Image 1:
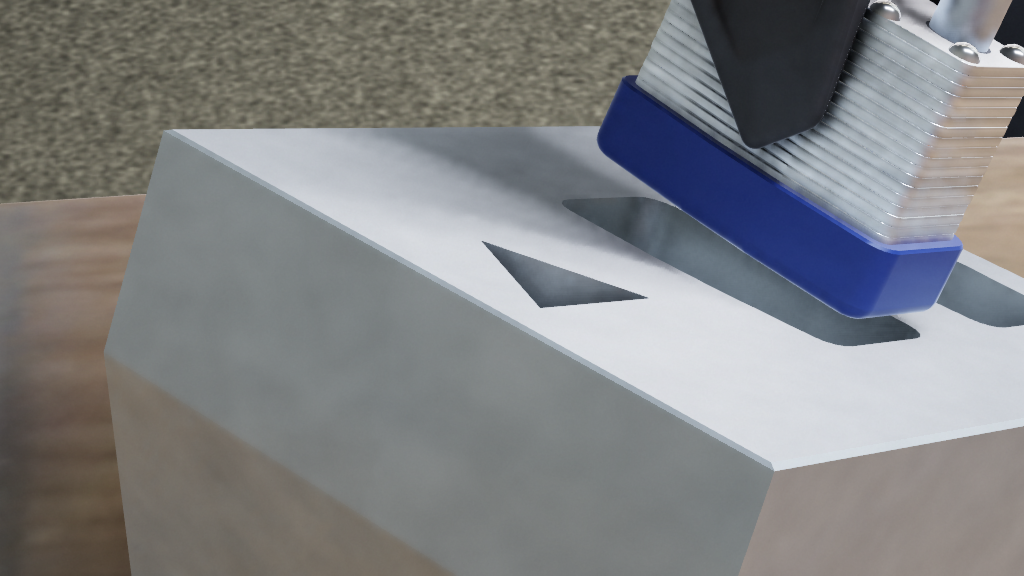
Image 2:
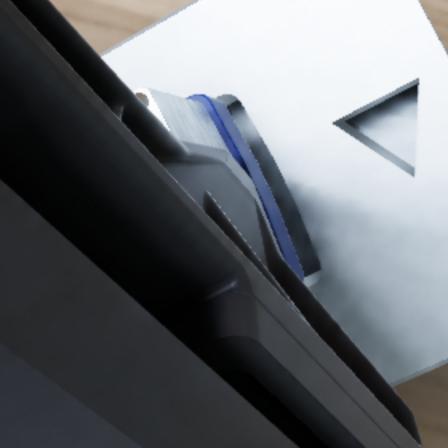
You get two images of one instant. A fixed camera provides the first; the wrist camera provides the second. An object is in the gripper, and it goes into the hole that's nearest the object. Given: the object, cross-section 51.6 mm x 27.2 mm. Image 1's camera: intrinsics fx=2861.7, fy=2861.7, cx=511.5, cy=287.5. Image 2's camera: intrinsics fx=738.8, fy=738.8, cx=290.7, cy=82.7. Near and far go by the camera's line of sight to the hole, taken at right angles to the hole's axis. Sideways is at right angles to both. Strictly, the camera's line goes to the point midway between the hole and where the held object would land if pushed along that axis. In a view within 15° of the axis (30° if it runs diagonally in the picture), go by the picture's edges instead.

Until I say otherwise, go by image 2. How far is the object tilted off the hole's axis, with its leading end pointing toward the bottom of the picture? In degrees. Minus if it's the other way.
7
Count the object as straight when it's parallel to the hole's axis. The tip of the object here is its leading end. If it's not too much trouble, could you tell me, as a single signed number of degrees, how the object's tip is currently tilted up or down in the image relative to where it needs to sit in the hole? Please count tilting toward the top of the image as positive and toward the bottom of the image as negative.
-7°
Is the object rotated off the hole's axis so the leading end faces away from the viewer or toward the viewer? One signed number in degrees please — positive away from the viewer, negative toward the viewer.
-1
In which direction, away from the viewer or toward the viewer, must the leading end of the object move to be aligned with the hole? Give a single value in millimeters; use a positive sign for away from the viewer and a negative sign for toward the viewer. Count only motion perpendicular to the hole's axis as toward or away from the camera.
-1.7
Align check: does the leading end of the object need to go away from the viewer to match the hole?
No
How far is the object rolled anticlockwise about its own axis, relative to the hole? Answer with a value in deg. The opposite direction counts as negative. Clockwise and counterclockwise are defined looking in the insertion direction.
1
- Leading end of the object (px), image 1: x=758, y=230
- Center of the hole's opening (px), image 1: x=738, y=267
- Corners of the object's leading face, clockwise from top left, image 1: x=577, y=145, x=680, y=143, x=941, y=315, x=846, y=326
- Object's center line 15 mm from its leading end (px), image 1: x=801, y=138
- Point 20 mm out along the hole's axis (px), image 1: x=782, y=138
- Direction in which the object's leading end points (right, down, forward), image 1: [-0.38, 0.86, 0.34]
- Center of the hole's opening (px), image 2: x=235, y=203
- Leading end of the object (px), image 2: x=222, y=208
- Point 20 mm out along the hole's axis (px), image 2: x=209, y=214
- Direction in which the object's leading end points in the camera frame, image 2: [0.28, 0.14, 0.95]
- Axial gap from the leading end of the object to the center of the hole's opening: 5.9 mm
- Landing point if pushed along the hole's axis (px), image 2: x=230, y=205
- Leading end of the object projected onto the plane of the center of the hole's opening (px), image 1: x=746, y=267
